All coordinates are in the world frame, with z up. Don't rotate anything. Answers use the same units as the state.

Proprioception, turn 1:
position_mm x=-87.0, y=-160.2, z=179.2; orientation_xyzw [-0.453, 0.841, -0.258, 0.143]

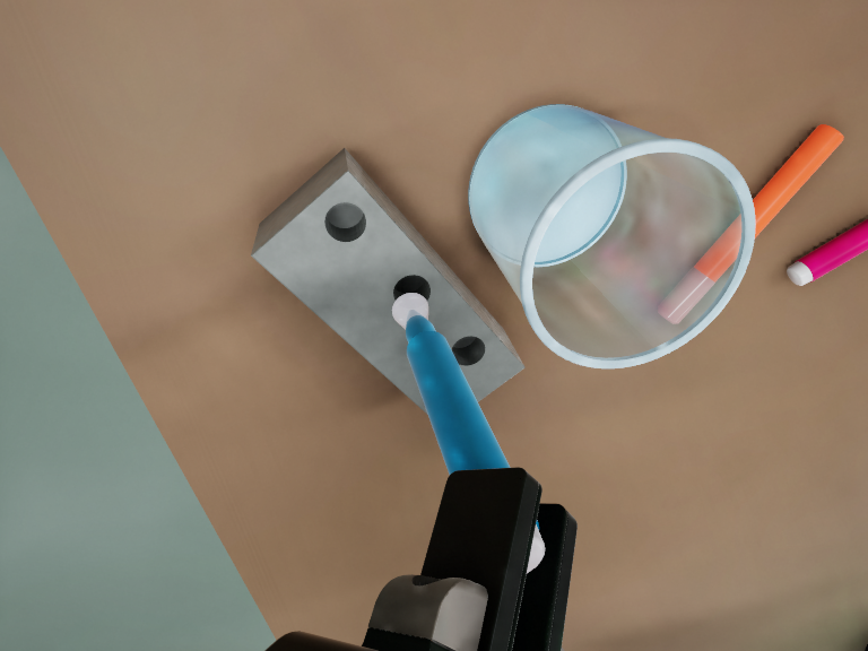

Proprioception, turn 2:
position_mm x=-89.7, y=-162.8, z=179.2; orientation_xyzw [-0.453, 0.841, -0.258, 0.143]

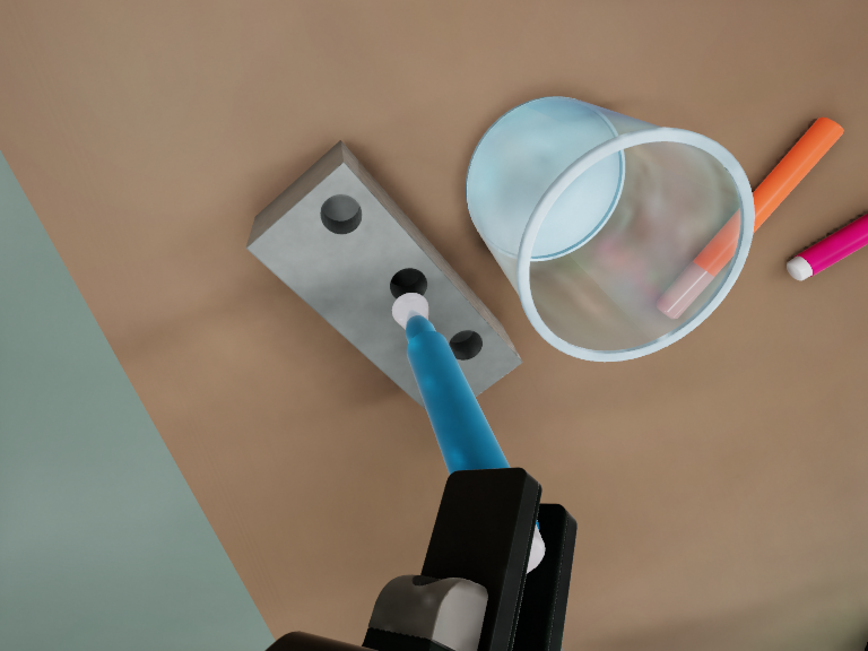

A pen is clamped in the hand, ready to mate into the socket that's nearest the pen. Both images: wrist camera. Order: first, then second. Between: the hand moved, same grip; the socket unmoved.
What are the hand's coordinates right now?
x=-89.7, y=-162.8, z=179.2
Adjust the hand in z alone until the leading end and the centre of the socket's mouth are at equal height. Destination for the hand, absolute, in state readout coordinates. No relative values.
x=-89.7, y=-162.8, z=151.9
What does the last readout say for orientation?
[-0.453, 0.841, -0.258, 0.143]
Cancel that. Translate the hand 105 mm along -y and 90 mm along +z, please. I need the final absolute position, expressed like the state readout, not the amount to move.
x=-89.7, y=-267.8, z=269.2
